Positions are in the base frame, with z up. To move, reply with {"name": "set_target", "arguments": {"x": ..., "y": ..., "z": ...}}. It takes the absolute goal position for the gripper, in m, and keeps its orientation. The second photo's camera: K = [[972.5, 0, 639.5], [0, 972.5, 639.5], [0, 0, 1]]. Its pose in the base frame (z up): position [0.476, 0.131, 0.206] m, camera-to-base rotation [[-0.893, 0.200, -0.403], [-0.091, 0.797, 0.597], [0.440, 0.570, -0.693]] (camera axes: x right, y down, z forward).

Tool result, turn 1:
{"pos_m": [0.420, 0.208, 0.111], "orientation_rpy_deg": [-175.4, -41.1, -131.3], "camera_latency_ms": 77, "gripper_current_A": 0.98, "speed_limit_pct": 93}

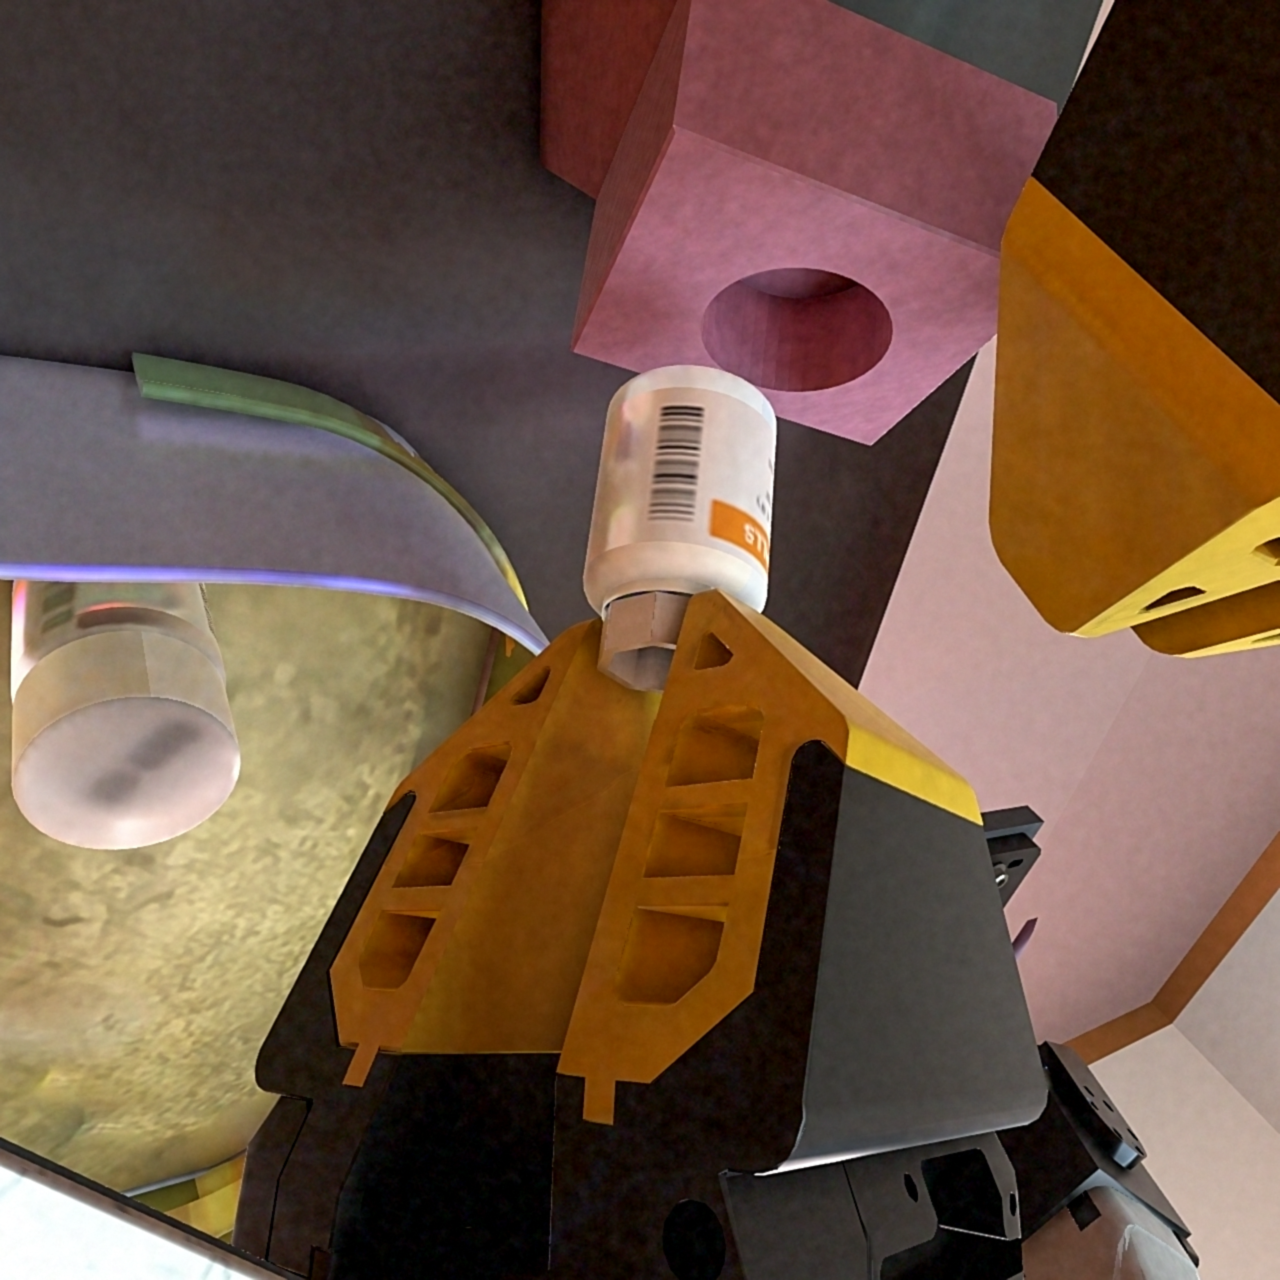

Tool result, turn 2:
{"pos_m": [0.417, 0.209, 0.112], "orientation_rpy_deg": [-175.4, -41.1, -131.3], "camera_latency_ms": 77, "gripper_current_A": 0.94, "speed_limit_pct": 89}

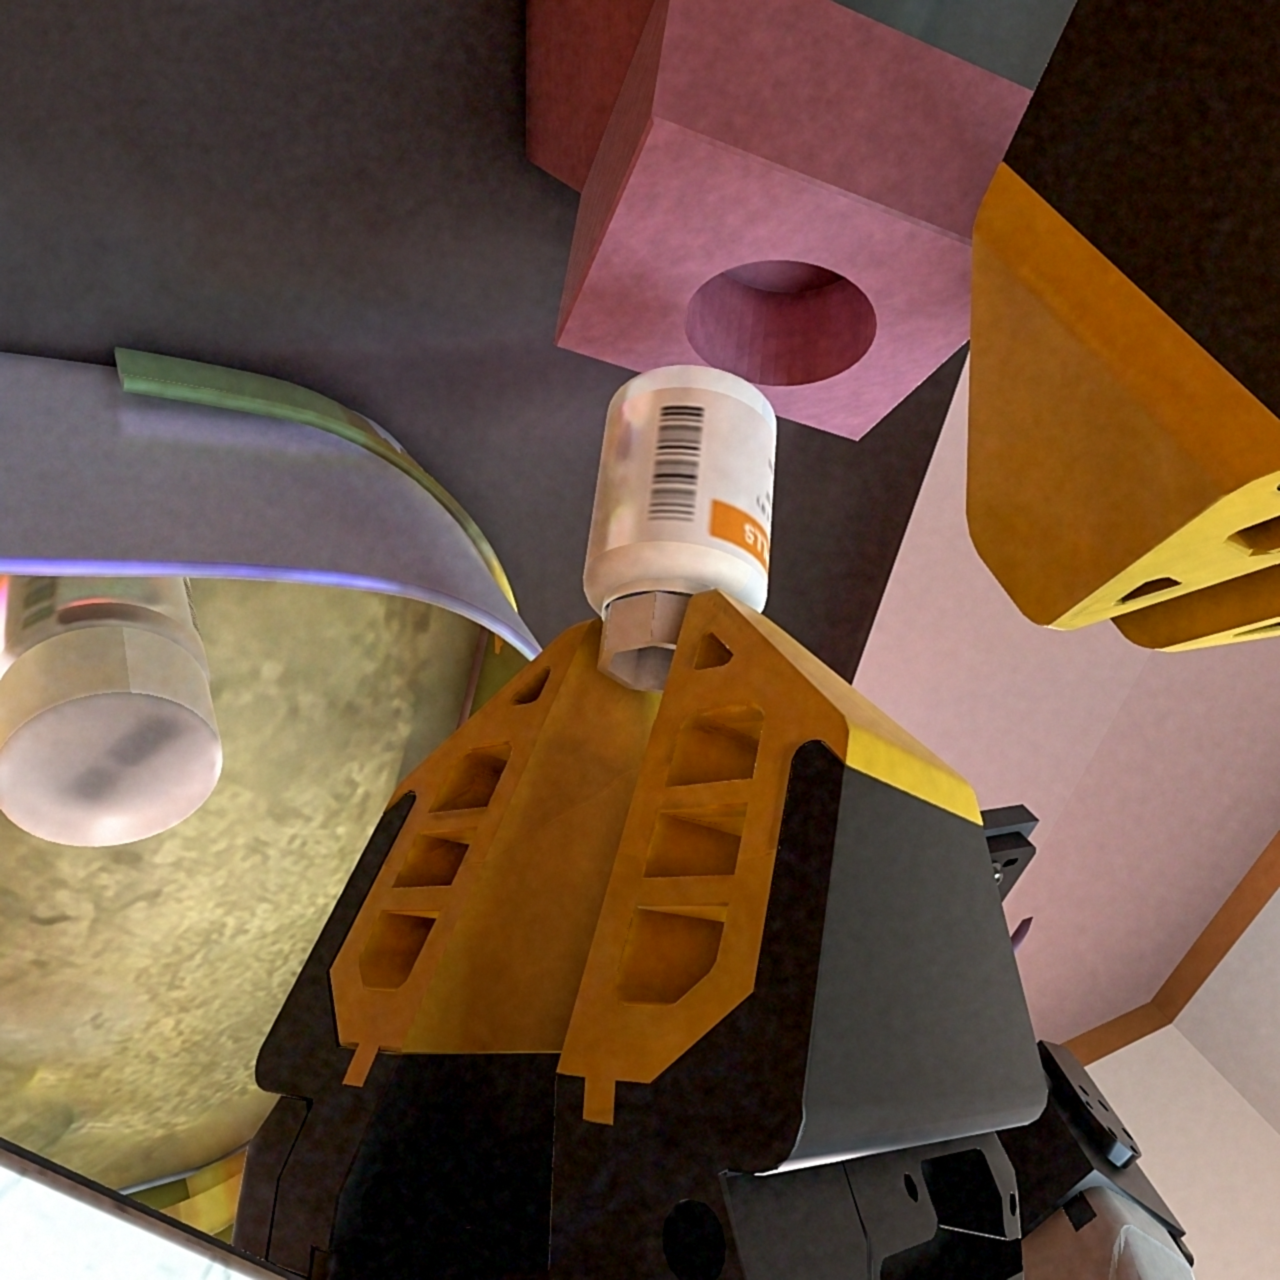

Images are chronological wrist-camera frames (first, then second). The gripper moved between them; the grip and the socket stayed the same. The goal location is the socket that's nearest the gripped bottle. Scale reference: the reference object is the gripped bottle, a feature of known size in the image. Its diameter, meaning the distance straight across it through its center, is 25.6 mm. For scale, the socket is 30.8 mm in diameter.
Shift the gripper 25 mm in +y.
{"name": "set_target", "arguments": {"x": 0.417, "y": 0.234, "z": 0.112}}
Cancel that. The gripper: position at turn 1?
[0.420, 0.208, 0.111]
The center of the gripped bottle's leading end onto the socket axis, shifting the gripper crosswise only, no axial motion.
{"name": "set_target", "arguments": {"x": 0.406, "y": 0.211, "z": 0.117}}
